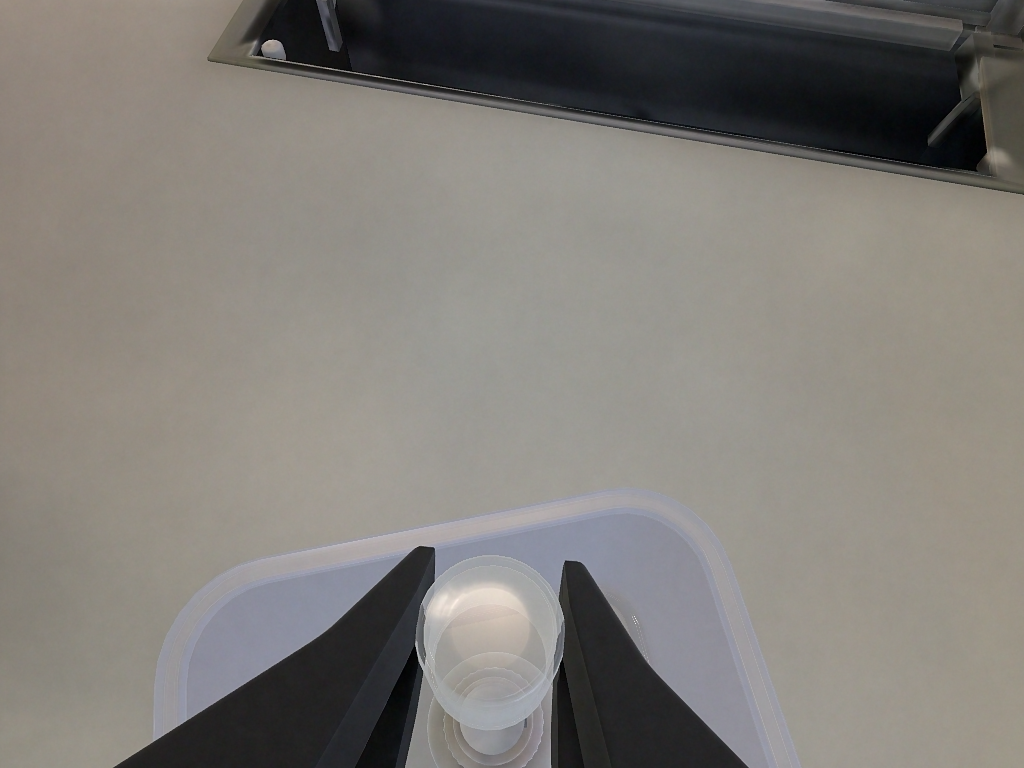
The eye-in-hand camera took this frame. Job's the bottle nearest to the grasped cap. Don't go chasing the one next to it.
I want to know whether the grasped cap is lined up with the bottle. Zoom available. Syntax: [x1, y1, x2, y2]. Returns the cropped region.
[310, 518, 560, 768]
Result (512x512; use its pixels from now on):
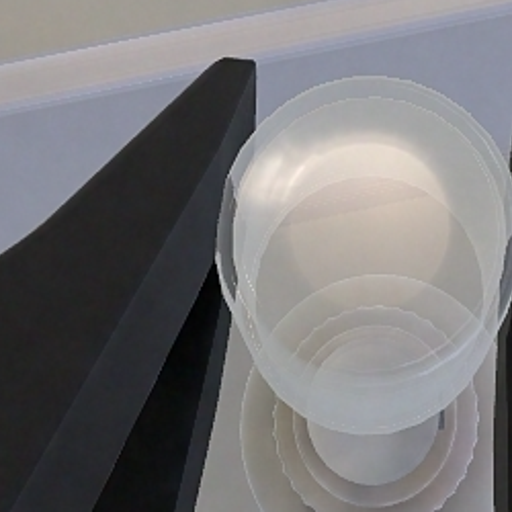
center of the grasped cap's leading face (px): [369, 293]
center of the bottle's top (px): [372, 409]
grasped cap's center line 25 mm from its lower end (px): [369, 229]
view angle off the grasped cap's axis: 10°
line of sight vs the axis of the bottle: 2°
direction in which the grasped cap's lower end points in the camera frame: [-0.03, 0.52, 0.85]

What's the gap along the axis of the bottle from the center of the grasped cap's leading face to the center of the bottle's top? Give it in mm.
Can't tell exactly from nearly end-on: about 26 to 43 mm. A side view would help.
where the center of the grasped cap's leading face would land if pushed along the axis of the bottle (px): [374, 324]

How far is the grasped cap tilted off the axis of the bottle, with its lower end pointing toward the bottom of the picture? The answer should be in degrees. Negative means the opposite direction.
4

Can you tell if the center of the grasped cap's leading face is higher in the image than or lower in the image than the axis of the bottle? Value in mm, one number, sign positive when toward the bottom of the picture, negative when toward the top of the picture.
-8

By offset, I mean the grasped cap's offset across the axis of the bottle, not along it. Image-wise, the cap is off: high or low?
High

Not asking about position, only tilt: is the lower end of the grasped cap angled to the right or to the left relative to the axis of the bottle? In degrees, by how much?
left, 1°

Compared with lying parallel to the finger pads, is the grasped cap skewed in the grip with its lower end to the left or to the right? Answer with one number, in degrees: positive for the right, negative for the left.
0
